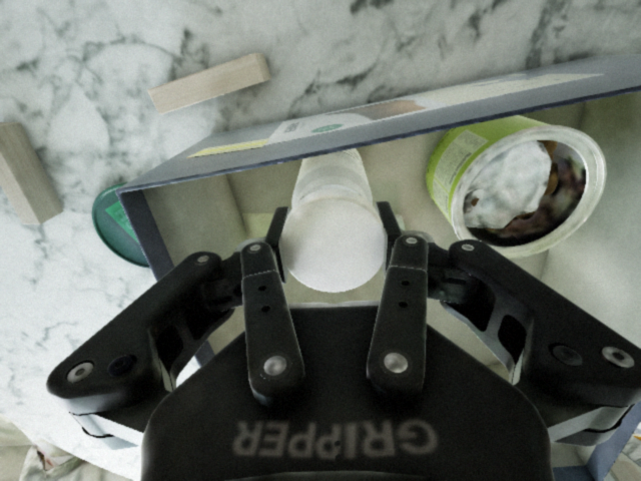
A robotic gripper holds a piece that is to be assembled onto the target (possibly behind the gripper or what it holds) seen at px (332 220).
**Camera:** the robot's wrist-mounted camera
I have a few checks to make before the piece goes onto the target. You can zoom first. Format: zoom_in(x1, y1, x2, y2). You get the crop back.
zoom_in(260, 120, 430, 290)
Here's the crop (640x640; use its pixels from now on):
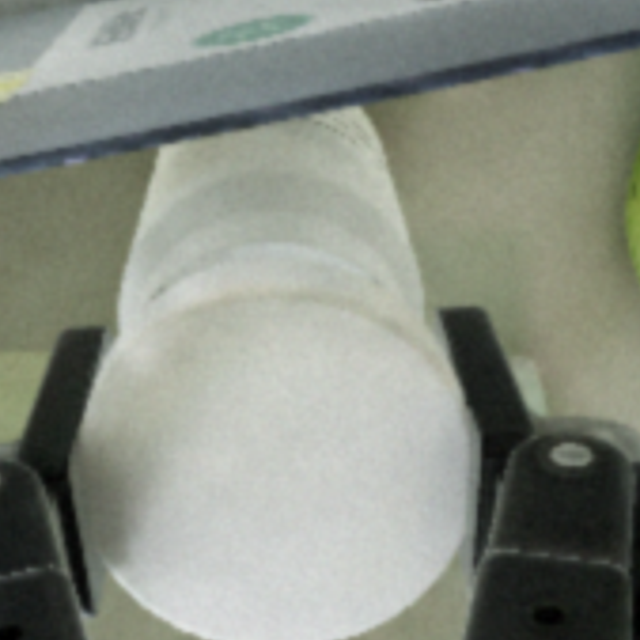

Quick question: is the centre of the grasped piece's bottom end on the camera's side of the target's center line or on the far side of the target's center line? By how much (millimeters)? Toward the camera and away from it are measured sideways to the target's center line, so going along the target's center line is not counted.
camera's side, 0.6 mm

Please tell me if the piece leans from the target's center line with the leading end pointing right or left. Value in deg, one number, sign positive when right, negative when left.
0

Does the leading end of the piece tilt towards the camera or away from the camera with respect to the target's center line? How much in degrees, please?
away, 6°

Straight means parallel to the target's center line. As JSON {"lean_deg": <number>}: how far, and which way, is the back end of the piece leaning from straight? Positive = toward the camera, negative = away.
{"lean_deg": 6}
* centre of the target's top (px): [271, 380]
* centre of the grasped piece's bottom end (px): [274, 438]
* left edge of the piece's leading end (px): [89, 439]
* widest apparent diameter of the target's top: 295 px
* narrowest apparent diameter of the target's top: 259 px
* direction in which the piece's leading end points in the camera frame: [0.03, -0.43, 0.90]
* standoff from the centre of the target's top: 16.7 mm
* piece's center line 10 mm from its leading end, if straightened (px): [275, 481]
